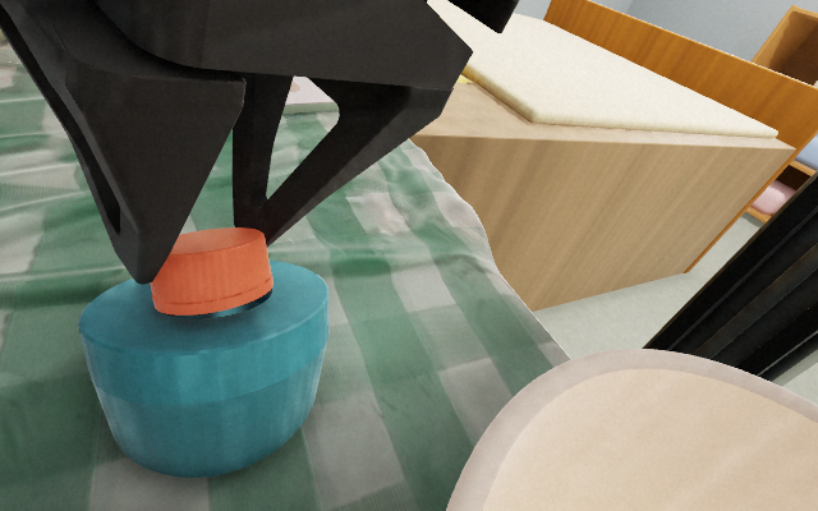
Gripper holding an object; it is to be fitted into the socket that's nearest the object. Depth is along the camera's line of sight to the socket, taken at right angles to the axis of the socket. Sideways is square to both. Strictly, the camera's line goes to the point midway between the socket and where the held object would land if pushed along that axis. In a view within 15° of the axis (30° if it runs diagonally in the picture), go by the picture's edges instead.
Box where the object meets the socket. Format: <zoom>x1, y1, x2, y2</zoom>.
<zoom>70, 170, 320, 420</zoom>
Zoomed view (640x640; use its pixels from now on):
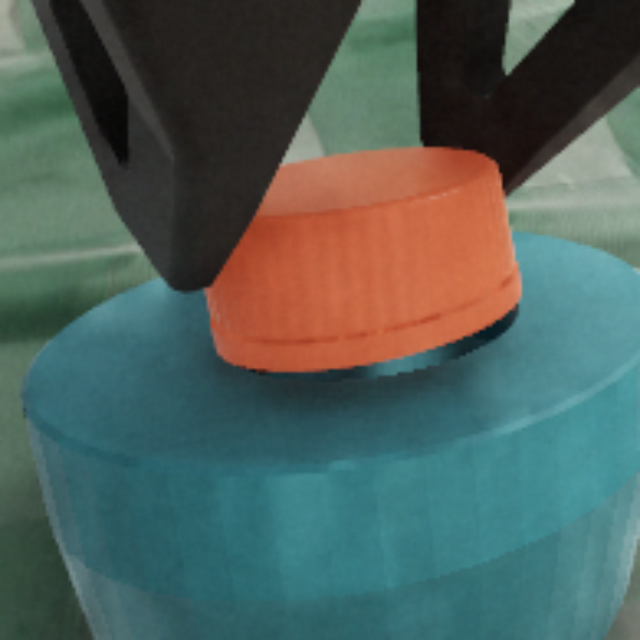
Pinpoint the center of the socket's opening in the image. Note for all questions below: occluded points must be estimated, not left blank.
[376, 317]
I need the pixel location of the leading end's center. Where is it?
[376, 311]
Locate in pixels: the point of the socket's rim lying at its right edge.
[518, 299]
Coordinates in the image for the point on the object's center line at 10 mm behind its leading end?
[360, 231]
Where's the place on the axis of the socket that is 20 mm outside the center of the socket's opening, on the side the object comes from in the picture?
[359, 163]
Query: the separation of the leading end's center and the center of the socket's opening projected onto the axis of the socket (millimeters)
3.5
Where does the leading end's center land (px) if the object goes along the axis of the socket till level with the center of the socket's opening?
[379, 338]
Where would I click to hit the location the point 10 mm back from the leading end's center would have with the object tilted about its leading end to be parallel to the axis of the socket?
[367, 232]
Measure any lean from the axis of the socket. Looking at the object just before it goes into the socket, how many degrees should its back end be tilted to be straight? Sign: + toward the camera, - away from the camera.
+4°
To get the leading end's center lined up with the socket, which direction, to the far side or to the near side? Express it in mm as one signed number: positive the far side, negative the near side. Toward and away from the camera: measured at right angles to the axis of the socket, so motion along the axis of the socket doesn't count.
6.4
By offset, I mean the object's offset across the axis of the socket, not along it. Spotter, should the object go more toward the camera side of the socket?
No
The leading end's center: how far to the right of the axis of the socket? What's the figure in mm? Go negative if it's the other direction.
0.1
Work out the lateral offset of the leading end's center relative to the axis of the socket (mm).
6.4
